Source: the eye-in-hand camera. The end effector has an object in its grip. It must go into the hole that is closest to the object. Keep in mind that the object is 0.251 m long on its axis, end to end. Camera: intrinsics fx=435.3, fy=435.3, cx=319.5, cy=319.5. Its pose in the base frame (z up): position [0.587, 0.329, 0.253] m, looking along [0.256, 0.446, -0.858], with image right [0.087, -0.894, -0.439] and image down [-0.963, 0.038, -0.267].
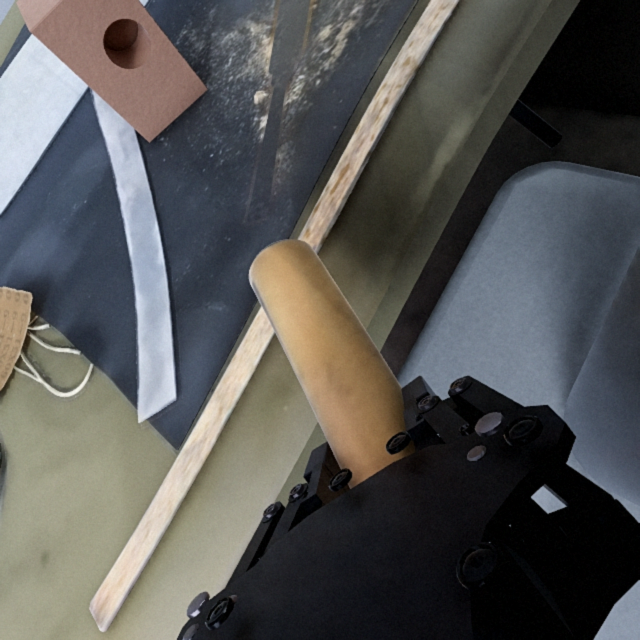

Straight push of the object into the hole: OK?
Not yet. Swing the object's back end 6° right and 3° down in the image, pivoting on its leading end. Then push it straight in.
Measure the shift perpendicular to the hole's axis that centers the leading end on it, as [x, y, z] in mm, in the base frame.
[0.3, -0.3, -0.1]
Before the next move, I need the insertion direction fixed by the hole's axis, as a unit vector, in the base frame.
[0.77, 0.64, 0.00]
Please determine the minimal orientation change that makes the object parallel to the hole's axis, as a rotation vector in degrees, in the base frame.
[4, -5, 3]
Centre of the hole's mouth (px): x=127, y=44
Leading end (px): x=279, y=262
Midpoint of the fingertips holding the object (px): x=379, y=431
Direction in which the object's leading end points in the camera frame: [-0.41, -0.72, 0.55]
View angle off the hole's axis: 24°
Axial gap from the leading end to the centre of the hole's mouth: 235.7 mm
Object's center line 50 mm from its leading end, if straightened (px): x=337, y=344
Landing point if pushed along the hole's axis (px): x=127, y=45
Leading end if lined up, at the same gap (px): x=280, y=261
